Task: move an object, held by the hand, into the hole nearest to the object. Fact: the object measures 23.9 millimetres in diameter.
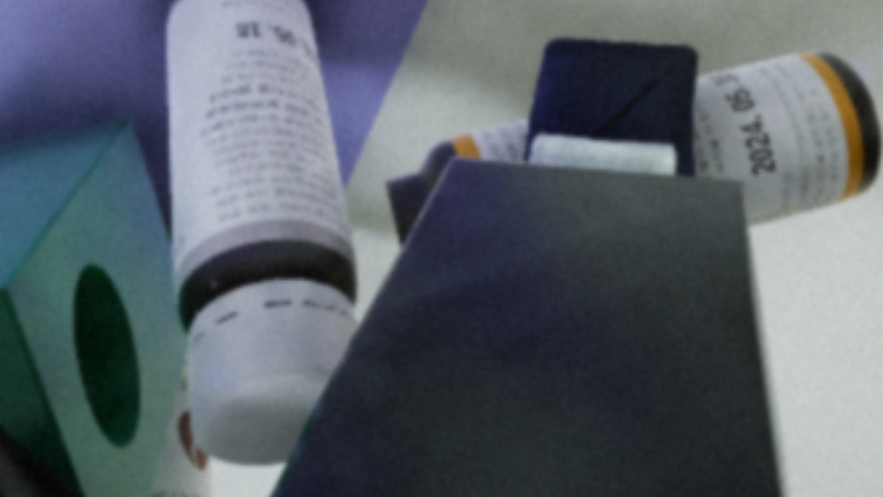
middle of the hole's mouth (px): (109, 353)
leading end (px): (397, 234)
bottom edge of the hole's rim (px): (127, 446)
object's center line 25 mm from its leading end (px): (563, 192)
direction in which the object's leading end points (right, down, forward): [-0.97, 0.23, -0.12]
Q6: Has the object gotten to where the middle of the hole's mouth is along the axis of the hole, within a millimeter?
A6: no
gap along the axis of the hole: 43.0 mm
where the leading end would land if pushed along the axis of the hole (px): (96, 309)
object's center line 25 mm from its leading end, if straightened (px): (563, 193)
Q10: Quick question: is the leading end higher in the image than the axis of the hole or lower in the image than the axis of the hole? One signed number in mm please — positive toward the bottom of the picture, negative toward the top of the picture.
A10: -6.4
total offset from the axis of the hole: 6.7 mm
